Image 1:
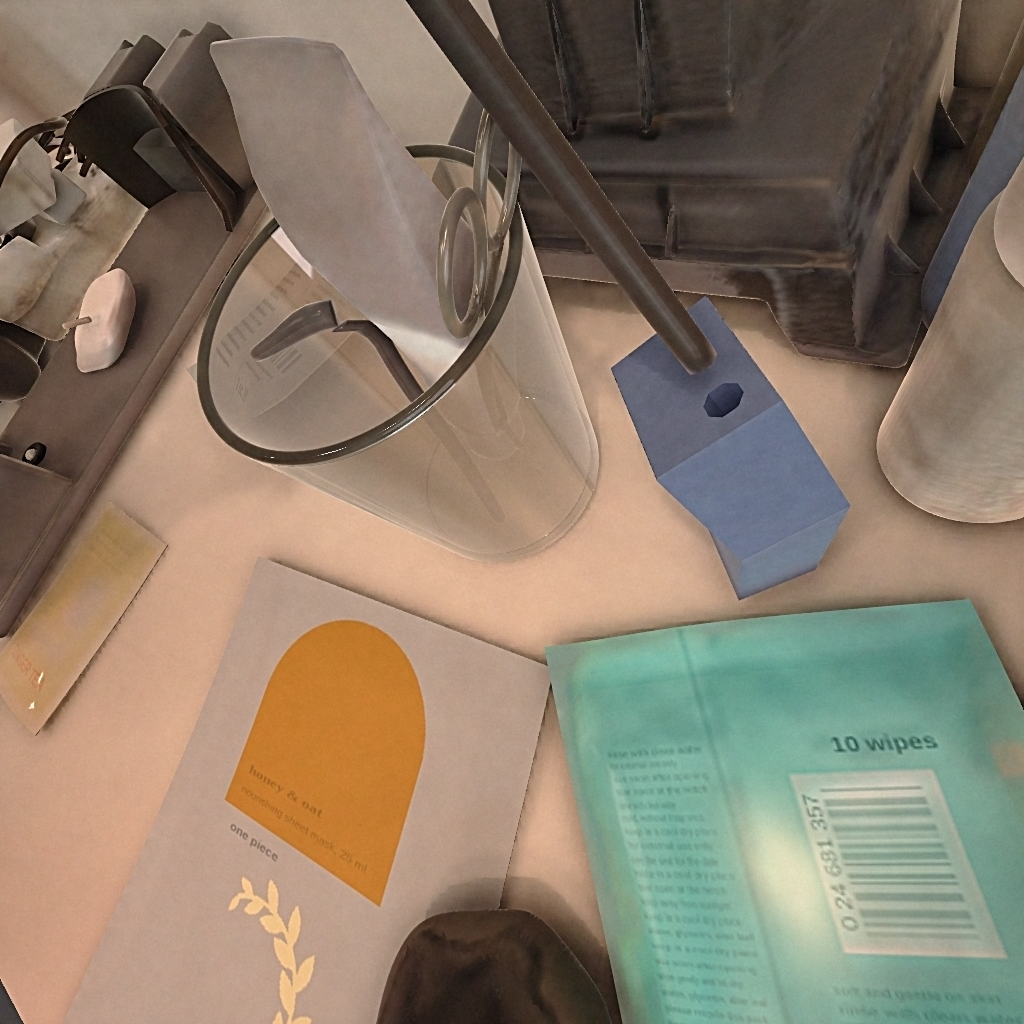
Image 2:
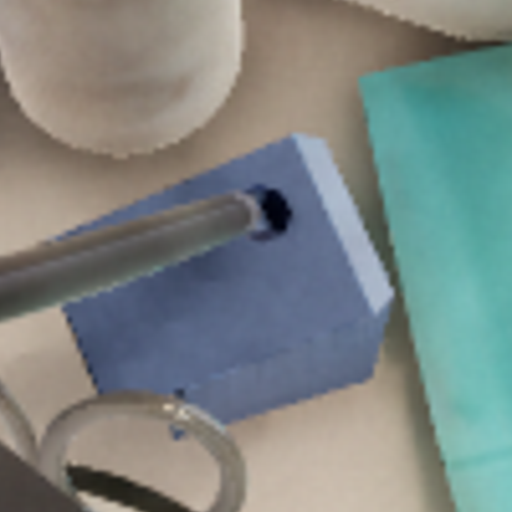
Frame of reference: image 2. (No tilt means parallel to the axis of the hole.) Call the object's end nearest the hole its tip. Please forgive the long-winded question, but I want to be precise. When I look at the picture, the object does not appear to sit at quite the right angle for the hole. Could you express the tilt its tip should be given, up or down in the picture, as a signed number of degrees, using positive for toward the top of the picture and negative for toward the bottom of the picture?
-4°
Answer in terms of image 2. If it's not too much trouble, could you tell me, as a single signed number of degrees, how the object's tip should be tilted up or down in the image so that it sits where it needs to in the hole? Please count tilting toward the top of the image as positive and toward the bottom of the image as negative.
-4°
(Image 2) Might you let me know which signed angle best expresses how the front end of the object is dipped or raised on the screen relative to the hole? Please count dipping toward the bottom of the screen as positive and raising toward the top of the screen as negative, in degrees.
-4°
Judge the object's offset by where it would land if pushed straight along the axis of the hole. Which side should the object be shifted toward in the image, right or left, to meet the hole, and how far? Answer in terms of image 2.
Right, 1.7 mm
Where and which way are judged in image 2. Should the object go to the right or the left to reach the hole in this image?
The right
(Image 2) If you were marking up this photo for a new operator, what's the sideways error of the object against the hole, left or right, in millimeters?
Left, 1.7 mm
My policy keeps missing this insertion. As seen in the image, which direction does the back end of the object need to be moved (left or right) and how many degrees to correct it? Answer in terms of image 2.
Right, 11 degrees
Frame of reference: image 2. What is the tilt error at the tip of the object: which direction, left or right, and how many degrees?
Right, 11°
